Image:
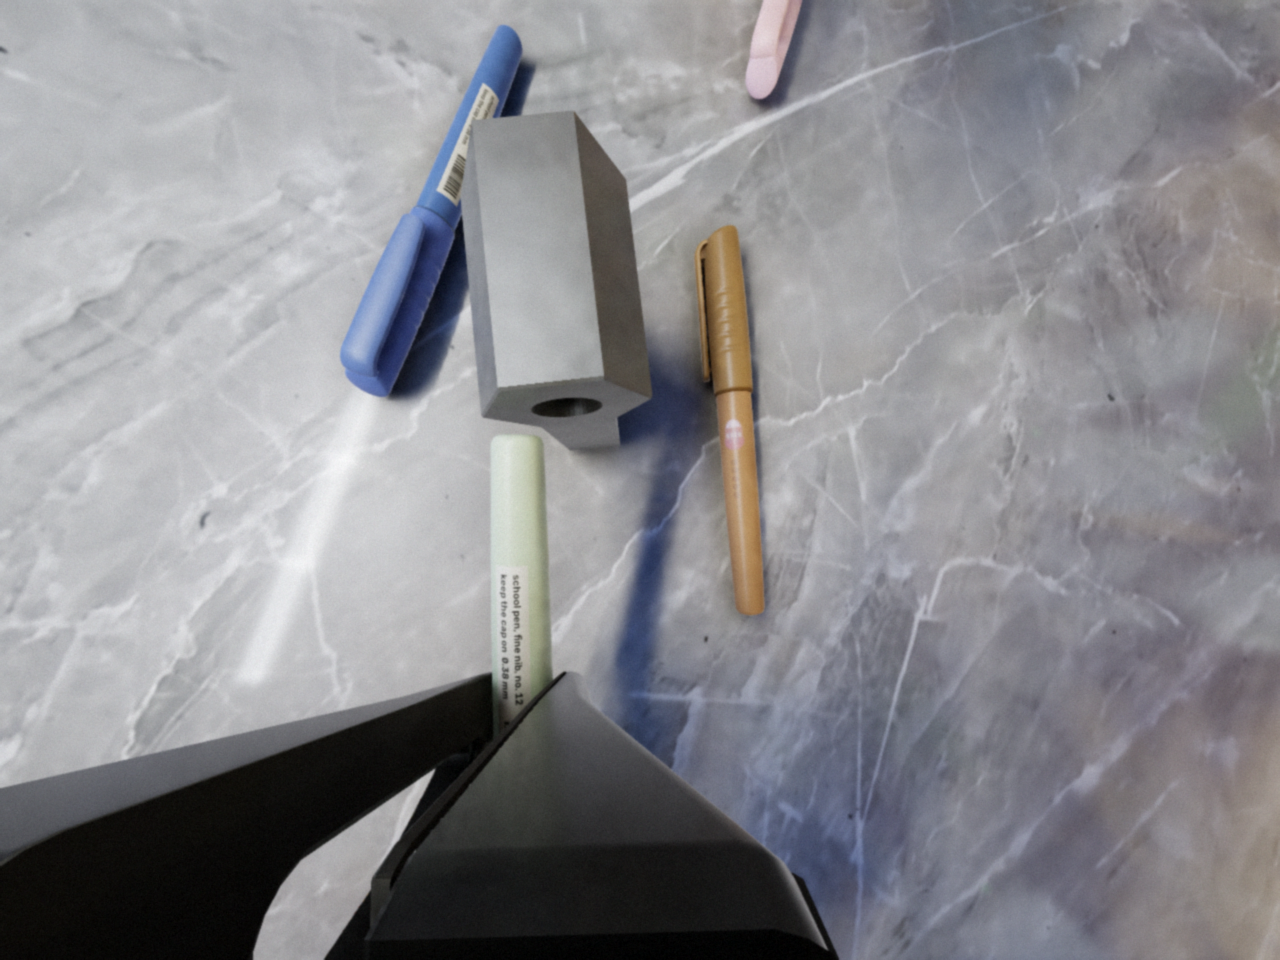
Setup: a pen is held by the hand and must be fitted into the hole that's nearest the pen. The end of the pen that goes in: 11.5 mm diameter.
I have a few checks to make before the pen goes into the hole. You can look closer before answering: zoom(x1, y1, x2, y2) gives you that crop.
zoom(350, 380, 640, 670)
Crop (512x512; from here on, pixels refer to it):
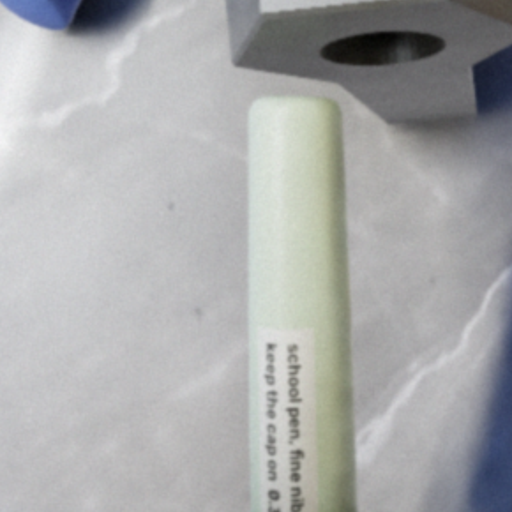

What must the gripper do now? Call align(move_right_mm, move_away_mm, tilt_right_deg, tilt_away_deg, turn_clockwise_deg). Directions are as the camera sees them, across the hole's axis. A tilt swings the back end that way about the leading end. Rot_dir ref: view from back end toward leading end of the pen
align(10.0, 2.0, 5, -10, 0)
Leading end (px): (296, 95)
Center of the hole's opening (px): (383, 49)
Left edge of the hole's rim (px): (319, 53)
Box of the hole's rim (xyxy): [319, 31, 445, 65]
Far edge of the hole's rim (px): (381, 65)
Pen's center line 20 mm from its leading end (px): (300, 276)
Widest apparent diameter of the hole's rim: 126 px
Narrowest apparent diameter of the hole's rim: 33 px
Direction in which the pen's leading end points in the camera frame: [0.01, -1.00, -0.10]
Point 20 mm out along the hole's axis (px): (402, 222)
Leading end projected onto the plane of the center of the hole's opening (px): (291, 50)
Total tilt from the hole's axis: 12 deg
